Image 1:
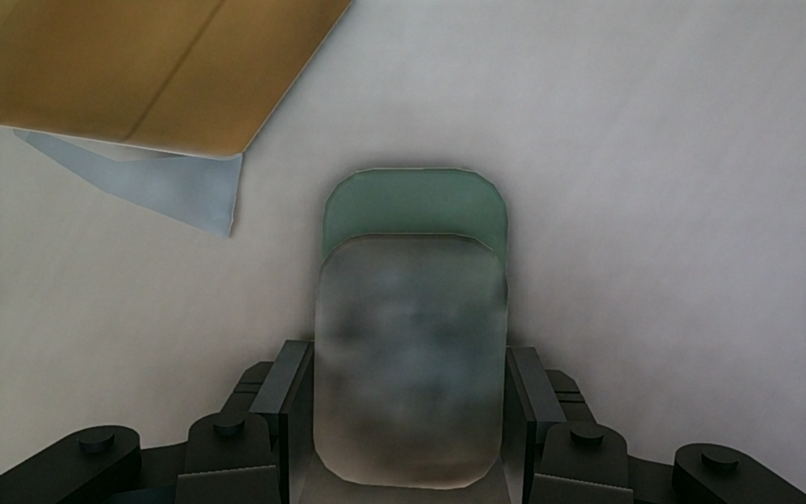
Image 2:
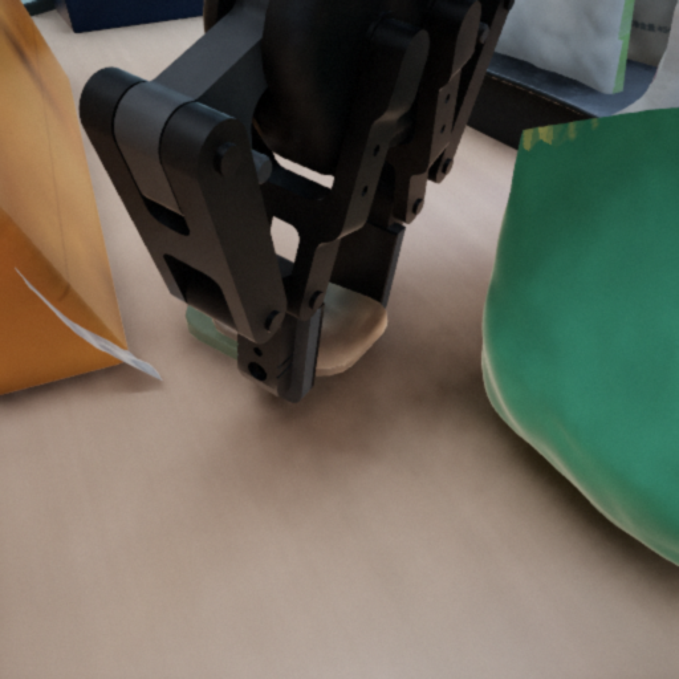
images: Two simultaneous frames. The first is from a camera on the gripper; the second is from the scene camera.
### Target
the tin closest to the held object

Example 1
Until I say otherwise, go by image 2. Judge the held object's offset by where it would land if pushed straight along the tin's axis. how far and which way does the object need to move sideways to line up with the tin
10.1 mm left

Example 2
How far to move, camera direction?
7.8 mm away from the camera.

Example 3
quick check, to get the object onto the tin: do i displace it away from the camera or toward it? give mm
away from the camera, 7.8 mm

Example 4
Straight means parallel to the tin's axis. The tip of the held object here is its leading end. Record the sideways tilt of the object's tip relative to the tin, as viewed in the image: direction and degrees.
Right, 3°
